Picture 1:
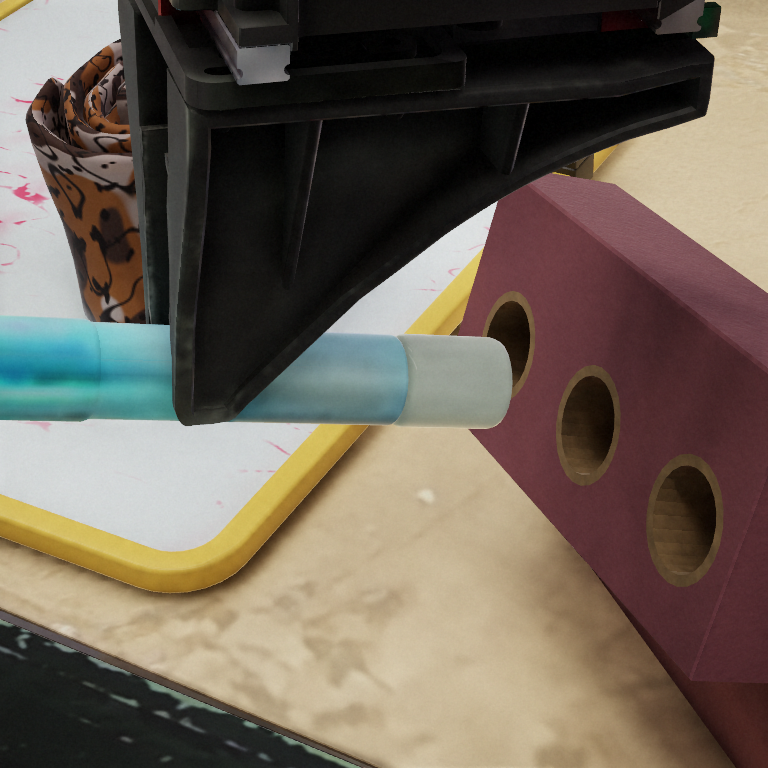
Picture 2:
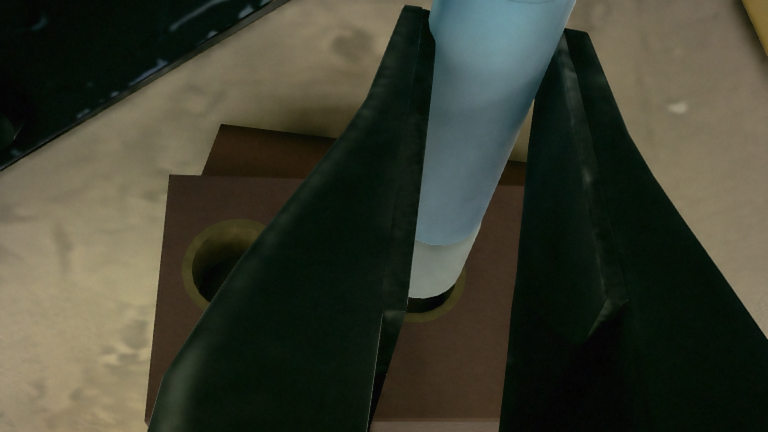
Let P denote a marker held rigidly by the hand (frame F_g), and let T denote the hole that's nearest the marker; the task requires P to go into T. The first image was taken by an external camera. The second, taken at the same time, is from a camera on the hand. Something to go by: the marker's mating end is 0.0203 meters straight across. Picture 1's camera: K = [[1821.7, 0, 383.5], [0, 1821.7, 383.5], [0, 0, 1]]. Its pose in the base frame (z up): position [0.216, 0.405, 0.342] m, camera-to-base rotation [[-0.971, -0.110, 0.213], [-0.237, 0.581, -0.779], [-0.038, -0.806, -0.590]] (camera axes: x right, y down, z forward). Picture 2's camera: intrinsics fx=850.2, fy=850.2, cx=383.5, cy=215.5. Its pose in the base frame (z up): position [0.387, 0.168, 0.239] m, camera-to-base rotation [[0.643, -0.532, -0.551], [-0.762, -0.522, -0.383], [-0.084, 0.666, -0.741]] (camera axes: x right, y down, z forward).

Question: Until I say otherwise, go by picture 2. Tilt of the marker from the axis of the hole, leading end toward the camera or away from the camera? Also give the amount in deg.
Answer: 5 degrees toward
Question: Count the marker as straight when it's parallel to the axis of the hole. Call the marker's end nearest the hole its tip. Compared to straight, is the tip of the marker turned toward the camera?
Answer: Yes
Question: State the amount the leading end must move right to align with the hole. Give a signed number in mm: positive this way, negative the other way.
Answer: 0
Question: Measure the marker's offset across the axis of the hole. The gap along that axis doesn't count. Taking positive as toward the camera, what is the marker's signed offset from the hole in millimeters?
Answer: +10 mm
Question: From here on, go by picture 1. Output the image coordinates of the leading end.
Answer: (495, 383)
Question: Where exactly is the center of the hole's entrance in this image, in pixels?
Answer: (587, 425)
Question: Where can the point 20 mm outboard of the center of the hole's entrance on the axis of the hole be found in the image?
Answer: (513, 417)
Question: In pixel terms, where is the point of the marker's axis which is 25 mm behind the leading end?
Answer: (392, 380)
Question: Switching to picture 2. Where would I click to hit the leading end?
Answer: (416, 261)
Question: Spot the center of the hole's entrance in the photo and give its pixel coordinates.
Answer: (413, 271)
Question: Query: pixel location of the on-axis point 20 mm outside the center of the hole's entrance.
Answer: (424, 240)
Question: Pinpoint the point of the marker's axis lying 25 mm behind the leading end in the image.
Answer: (435, 204)
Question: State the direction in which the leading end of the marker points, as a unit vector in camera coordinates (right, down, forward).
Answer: [-0.12, 0.51, 0.85]
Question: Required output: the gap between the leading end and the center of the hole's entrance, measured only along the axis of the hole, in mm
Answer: 29
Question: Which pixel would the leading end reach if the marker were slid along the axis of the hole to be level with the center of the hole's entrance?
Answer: (400, 305)
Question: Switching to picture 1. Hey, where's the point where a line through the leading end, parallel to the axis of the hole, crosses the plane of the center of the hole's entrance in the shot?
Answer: (606, 395)
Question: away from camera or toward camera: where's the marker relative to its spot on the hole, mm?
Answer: toward camera, 7 mm
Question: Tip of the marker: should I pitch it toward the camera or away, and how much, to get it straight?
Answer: Away, 2°
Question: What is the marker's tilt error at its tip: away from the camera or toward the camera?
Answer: The tip is off by 2° toward the camera.
